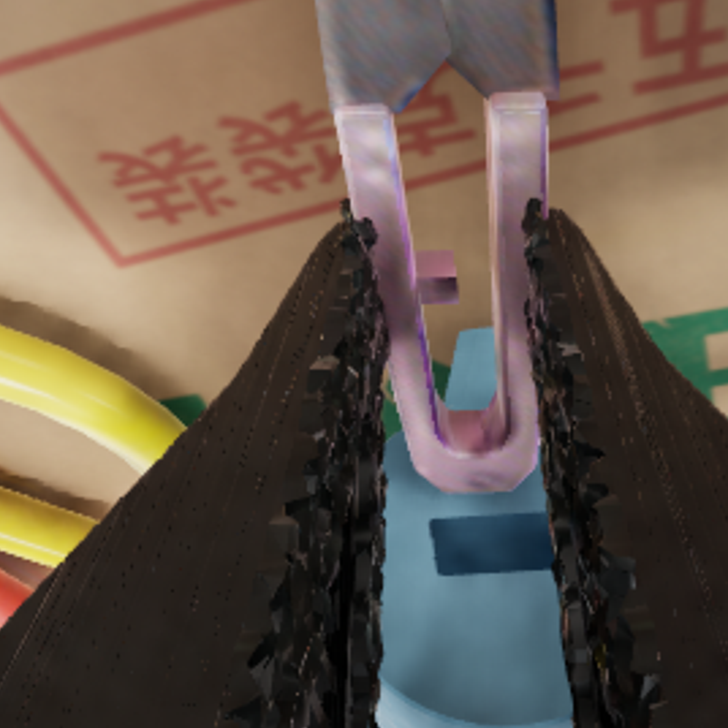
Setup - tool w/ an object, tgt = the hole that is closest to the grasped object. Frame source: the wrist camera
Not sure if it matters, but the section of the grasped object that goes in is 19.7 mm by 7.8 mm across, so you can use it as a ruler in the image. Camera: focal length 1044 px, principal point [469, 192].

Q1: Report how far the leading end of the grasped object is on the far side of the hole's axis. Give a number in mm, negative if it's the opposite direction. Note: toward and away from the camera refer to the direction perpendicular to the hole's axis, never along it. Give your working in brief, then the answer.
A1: Leading end at [475, 471], hole at [502, 542]
Gap along the axis ≈ 0.4 mm
Pushed straight in, it lands at [475, 472]
Its miss has a component of 71.9 px farther from the camera
Scale that way ≈ 6.43 px/mm
Offset = 71.9 / 6.43 = 11.2 mm
Answer: 11.2
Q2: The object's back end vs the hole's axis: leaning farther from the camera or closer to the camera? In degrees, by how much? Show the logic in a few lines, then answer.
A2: If it were straight, the object would be seen about 31° from end-on
It's seen about 32° from end-on
Its back end leans 32 - 31 = 1° farther from the camera, so its leading end points closer to the camera
Answer: farther, 1 degree
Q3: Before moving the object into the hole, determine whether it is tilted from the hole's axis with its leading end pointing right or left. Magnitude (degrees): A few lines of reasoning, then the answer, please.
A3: Leading end at [475, 471]
50 mm back along its center line: [452, 229]
If it were straight, that would be at [457, 234]
The difference has a component of 5.5 px left
At about 8.88 px/mm, that's 5.5 / 8.88 = 0.6 mm
Its back end leans asin(0.6 / 50) = 1° that way, so its leading end points right
Answer: right, 1 degree
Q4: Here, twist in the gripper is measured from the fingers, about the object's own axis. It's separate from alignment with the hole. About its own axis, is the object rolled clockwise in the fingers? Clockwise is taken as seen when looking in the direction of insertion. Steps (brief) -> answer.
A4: Across its leading end, its midline runs from [433, 472] to [517, 469]
Square in the fingers, that would run from [433, 473] to [517, 468]
So it's rolled about 2° clockwise
Answer: yes
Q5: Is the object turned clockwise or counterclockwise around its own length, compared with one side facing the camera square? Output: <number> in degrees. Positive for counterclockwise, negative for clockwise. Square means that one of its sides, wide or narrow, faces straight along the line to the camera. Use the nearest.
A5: -5
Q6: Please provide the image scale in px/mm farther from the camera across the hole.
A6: 6.8
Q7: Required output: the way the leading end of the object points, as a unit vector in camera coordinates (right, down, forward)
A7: [0.06, 0.73, 0.68]
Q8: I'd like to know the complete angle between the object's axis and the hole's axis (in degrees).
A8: 1 degree
